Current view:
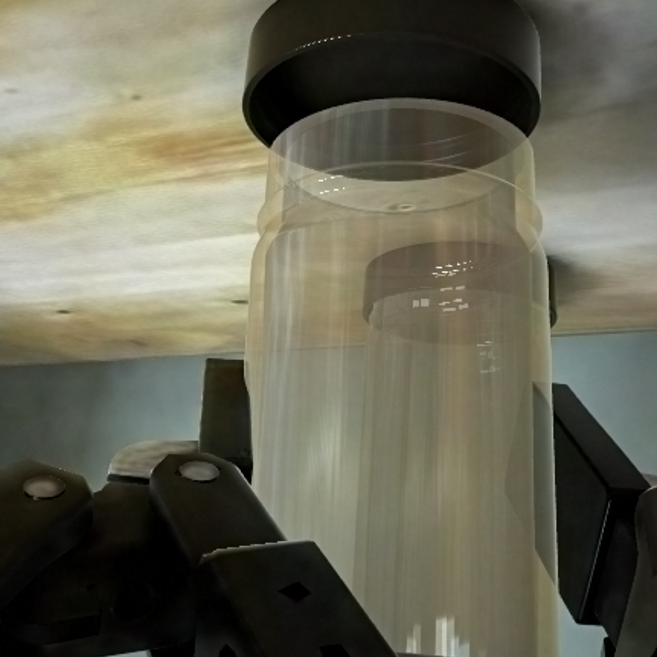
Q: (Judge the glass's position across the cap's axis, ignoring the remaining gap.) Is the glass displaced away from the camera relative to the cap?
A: Yes

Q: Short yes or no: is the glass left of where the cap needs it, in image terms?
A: No

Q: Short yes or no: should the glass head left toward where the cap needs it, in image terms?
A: Yes

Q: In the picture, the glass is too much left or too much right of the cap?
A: Too much right

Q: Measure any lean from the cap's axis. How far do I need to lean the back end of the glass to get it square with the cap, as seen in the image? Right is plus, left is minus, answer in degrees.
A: -1.6°

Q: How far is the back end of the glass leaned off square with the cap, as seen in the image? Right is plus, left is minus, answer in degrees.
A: 1.6°
